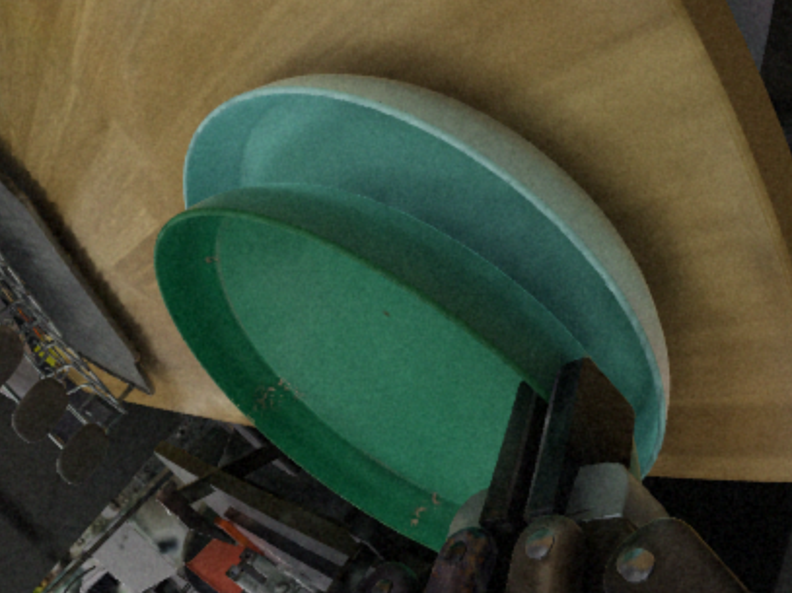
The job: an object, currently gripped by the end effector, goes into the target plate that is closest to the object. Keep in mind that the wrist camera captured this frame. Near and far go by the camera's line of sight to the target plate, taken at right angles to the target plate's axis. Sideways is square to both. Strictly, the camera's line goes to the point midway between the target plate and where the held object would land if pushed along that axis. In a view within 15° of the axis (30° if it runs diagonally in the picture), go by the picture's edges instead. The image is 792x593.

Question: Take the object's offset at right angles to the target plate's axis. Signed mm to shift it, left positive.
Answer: 12.2 mm
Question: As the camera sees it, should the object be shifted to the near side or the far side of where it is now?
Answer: the near side
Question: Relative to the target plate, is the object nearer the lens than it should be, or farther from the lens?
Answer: Farther
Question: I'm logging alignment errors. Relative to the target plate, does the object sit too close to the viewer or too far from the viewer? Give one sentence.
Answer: It sits too far from the viewer.
